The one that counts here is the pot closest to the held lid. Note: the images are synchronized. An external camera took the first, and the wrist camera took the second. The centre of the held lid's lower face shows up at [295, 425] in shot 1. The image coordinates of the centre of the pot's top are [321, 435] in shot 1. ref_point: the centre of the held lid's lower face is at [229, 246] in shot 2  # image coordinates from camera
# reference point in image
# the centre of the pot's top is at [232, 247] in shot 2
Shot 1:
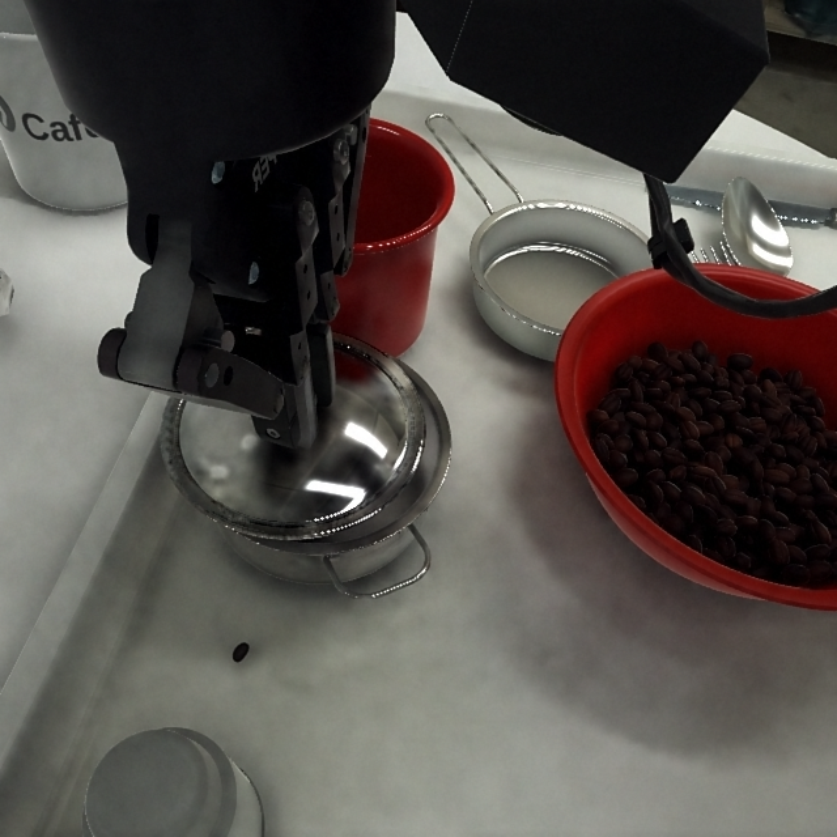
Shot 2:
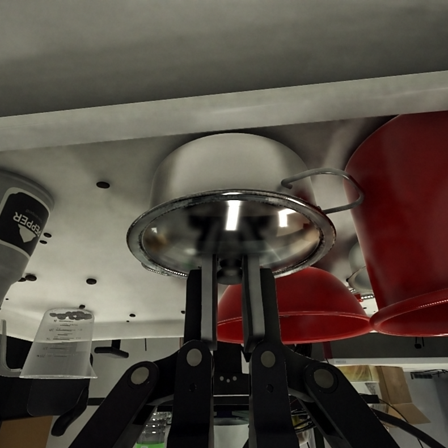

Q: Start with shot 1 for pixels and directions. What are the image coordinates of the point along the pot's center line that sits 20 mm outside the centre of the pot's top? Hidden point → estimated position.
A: [320, 402]
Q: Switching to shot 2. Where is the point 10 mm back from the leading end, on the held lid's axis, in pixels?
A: [230, 266]
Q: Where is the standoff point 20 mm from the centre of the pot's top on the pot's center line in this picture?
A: [233, 284]
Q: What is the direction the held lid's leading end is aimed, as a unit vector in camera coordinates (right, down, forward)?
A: [-0.01, -0.87, 0.49]
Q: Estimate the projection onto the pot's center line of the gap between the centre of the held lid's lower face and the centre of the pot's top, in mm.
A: 4
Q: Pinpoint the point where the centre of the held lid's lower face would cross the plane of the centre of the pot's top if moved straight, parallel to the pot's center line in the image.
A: [229, 239]
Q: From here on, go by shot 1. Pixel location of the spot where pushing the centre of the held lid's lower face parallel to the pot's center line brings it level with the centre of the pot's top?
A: [295, 432]
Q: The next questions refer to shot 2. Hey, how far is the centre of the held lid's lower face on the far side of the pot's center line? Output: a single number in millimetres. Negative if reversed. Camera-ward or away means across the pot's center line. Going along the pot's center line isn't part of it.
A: -9
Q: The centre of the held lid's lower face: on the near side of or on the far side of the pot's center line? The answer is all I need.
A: near side
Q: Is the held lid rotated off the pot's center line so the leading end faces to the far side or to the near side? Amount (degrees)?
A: 1° to the near side
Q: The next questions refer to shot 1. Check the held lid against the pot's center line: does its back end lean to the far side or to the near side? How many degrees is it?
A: 0°
